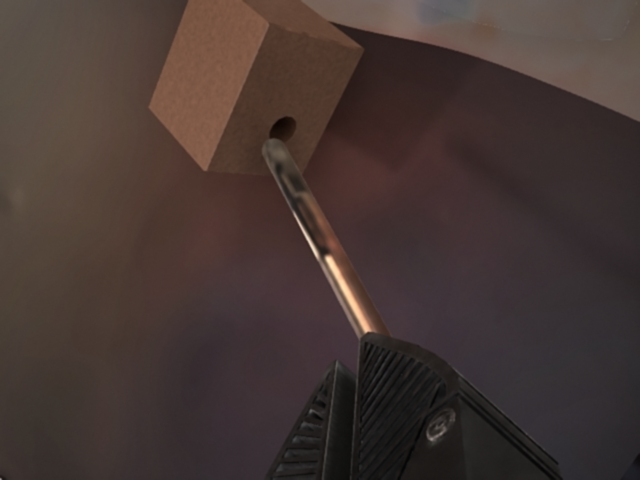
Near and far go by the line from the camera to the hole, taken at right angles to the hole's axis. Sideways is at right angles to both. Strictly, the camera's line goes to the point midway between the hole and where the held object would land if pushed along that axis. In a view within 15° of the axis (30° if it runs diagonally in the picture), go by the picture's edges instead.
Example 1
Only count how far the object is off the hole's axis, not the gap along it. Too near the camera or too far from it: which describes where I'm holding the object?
Too near the camera.
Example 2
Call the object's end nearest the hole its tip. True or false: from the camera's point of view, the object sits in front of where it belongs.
True
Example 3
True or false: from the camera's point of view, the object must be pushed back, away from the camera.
True
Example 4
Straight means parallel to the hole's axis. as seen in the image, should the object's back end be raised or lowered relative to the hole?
it should be raised.
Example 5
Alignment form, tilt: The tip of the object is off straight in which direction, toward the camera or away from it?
The tip is off straight by 7° away from the camera.
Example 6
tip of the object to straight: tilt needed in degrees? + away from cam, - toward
-7°
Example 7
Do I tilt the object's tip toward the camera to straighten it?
Yes.
